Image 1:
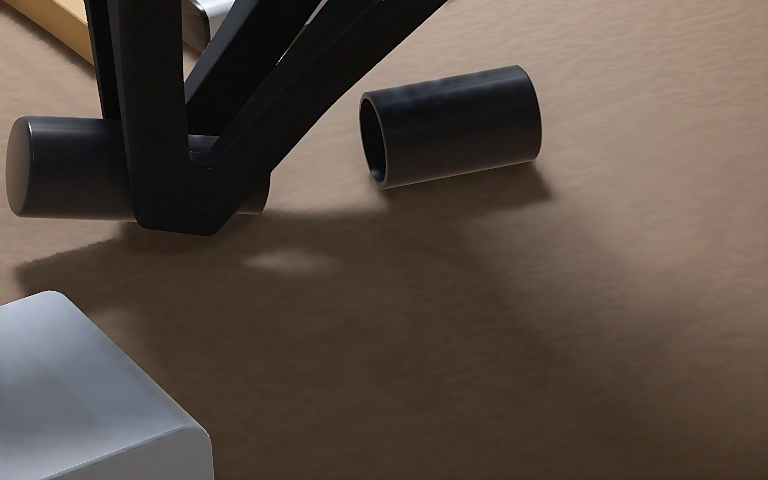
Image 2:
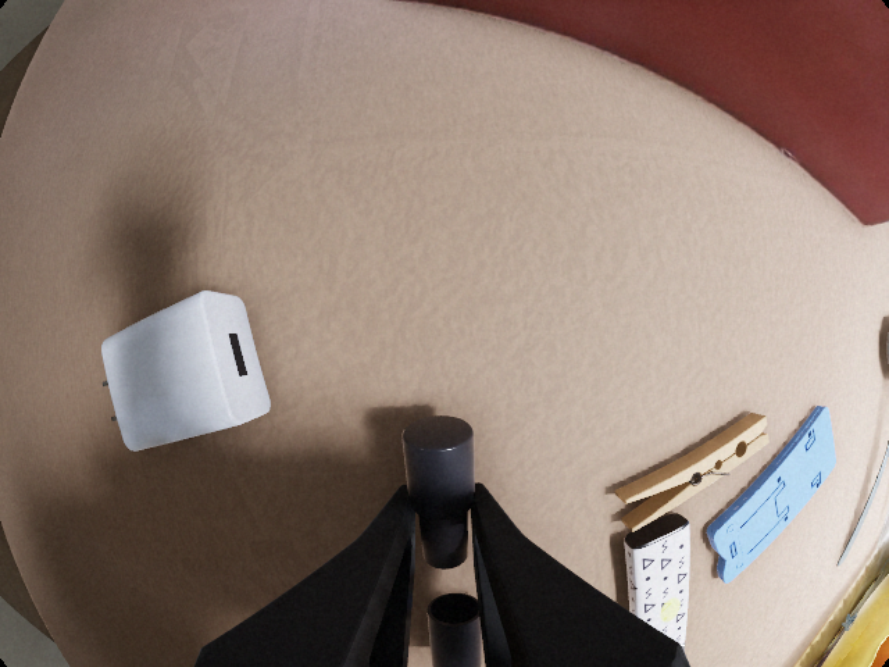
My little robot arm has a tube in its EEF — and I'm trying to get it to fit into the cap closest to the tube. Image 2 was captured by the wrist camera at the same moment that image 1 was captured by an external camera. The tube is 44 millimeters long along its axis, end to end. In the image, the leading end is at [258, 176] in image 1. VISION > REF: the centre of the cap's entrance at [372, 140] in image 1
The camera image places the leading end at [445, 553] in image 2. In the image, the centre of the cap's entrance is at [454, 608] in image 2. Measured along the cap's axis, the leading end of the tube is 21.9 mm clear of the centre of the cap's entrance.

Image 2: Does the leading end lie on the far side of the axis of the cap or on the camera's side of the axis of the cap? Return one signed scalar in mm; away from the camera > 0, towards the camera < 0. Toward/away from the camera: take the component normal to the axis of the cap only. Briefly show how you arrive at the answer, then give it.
Image 2: leading end at [445, 553], cap at [454, 608]
Image 1: leading end at [258, 176], cap at [372, 140]
Let g be the gap along the axis, d the offset away from image 2's camera, and s the offset to the right in image 2
s ≈ -2.0 mm
In image 2 it looks 17.6 mm out along the axis: 0.75 g + 0.66 d + 0.01 s = 17.6
In image 1 it looks 2.4 mm across the axis (down is positive): 0.88 d - 0.48 s = 2.4
Solving: g = 22.1 mm, d = 1.6 mm
So: 1.6
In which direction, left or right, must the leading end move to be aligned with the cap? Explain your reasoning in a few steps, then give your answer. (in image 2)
Leading end at [445, 553], cap at [454, 608]
Gap along the axis ≈ 21.9 mm
Pushed straight in, it lands at [448, 605]
Its miss has a component of 6.3 px left
Scale that way ≈ 3.12 px/mm
Offset = 6.3 / 3.12 = 2.0 mm
So: Right
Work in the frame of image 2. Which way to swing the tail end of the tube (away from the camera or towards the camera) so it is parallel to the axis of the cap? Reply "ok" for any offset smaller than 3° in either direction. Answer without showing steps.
Away
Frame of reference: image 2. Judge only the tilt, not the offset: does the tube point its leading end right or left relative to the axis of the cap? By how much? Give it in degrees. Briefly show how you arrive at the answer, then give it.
Leading end at [445, 553]
30 mm back along its center line: [440, 475]
If it were straight, that would be at [441, 462]
The difference has a component of 1.0 px left
At about 3.73 px/mm, that's 1.0 / 3.73 = 0.3 mm
Its tail end leans asin(0.3 / 30) = 1° that way, so its leading end points right
So: Right, 1°
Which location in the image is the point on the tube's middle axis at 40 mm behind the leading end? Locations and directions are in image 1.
[37, 166]
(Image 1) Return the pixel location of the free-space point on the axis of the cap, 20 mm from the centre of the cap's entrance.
[265, 161]
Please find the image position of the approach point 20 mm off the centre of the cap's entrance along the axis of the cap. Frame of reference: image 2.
[452, 560]
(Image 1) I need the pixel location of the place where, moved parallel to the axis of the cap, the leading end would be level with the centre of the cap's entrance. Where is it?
[376, 153]
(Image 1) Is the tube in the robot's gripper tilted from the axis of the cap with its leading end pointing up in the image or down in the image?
Down
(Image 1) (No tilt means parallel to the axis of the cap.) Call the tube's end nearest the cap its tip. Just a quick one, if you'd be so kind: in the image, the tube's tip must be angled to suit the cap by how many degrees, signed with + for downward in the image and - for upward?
-12°
